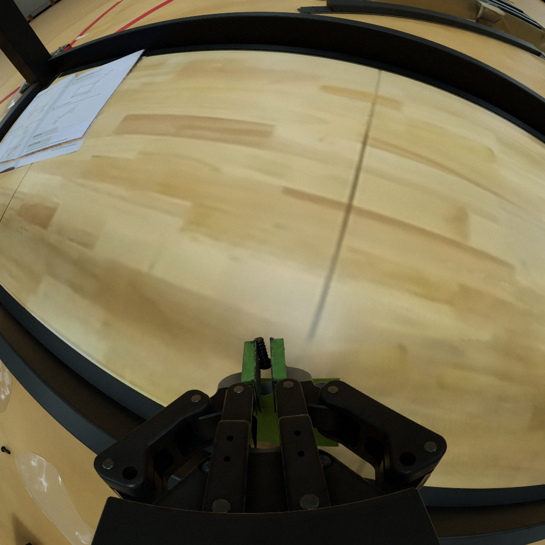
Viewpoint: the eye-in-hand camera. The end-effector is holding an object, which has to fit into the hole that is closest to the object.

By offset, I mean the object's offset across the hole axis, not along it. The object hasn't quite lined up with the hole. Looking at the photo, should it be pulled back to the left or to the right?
It should be pulled back to the left.

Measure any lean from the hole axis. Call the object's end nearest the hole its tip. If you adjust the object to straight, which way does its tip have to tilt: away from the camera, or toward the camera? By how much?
Away from the camera, 6 degrees

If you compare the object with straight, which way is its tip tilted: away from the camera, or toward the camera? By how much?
Toward the camera, 6 degrees

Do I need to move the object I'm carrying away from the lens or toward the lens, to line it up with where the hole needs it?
I need to move it toward the lens.

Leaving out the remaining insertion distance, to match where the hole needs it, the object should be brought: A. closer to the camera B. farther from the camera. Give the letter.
A
